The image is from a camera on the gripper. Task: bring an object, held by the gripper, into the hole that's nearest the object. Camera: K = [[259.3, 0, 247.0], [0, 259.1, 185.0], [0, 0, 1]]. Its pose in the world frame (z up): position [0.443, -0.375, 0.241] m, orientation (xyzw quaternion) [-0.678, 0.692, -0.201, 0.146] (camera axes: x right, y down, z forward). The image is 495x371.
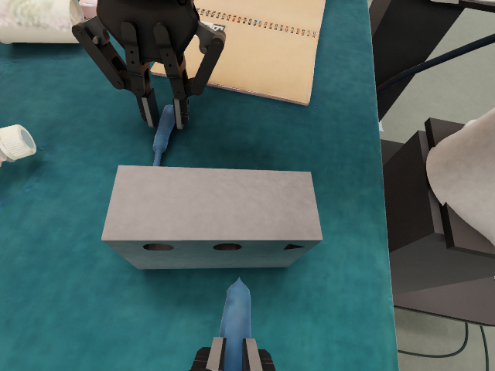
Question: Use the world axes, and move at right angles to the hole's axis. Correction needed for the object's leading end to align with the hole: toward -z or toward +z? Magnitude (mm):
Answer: Can't tell exactly from this view: somewhere between 7 mm -z and 4 mm +z. A closer look or another angle would help.
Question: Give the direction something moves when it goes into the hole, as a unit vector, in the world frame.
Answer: [1.00, 0.00, 0.00]
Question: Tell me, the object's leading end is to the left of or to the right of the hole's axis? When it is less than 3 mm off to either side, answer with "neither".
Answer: Right
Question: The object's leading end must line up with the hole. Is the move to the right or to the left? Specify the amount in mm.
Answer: 7 mm left
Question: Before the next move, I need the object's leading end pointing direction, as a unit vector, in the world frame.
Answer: [0.98, -0.11, -0.15]
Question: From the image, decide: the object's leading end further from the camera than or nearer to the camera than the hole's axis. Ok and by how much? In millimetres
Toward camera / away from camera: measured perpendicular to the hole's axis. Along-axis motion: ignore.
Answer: Hard to tell from this view: probably between 3 mm nearer and 7 mm further. A closer look or another angle would help.
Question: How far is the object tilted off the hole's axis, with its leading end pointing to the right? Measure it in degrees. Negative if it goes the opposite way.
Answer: 6
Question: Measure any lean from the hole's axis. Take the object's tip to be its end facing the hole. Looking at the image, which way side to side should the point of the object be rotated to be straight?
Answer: Left
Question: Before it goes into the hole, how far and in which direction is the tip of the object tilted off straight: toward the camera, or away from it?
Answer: 9° away from the camera
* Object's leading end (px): (239,276)
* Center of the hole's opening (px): (227,247)
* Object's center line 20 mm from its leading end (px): (236,311)
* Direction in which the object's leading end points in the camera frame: [0.06, -0.80, 0.60]
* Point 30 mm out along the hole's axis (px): (227,297)
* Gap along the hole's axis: 18 mm
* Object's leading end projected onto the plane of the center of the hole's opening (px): (238,247)
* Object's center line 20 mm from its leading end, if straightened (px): (240,311)
